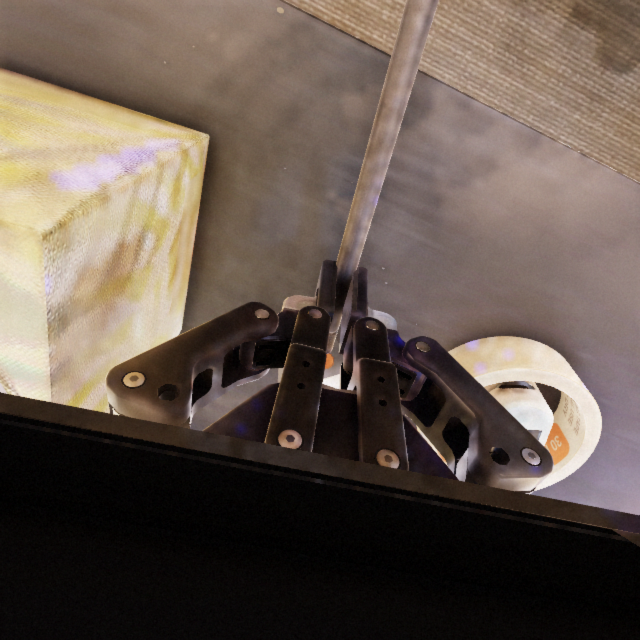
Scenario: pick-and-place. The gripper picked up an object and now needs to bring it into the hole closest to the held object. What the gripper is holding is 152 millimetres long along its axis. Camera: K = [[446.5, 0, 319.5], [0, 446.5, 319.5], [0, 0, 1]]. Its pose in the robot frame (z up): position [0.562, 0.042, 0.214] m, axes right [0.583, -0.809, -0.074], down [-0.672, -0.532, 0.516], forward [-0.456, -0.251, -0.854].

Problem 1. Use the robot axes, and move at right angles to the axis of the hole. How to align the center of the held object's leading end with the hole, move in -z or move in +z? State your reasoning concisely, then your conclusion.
Move right ≈ -0.6 mm, along [0.48, -0.88, 0.02]
Move away from the camera ≈ -4.8 mm, along [0.18, 0.08, -0.98]
z: -0.6 × 0.02 + -4.8 × -0.98 = 4.7 mm
Final answer: +z

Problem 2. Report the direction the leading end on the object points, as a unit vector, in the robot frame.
[-0.91, -0.40, -0.15]

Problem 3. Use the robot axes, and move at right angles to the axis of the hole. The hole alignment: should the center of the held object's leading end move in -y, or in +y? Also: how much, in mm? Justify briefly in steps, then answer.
Move right ≈ -0.6 mm, along [0.48, -0.88, 0.02]
Move away from the camera ≈ -4.8 mm, along [0.18, 0.08, -0.98]
y: -0.6 × -0.88 + -4.8 × 0.08 = 0.1 mm
Final answer: +y, 0.1 mm

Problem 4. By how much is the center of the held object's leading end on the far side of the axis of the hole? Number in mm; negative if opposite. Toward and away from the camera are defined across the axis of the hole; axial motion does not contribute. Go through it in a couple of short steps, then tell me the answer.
Leading end at (322, 348), hole at (319, 359)
Gap along the axis ≈ 2.7 mm
Pushed straight in, it lands at (322, 352)
Its miss has a component of 7.1 px away from the camera
Scale that way ≈ 1.48 px/mm
Offset = 7.1 / 1.48 = 4.8 mm
Final answer: 4.8

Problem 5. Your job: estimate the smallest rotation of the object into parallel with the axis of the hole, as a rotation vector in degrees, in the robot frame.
[0, -3, 5]

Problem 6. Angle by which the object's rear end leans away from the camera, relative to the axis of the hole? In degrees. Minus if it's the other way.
3

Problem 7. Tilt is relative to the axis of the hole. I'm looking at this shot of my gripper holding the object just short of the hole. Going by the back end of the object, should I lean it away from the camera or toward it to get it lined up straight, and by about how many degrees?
Toward the camera, 3°

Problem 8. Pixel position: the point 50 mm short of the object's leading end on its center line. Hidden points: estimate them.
(346, 266)

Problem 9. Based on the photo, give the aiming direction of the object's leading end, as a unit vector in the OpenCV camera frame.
[-0.20, 0.74, 0.64]

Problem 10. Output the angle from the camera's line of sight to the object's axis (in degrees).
47°
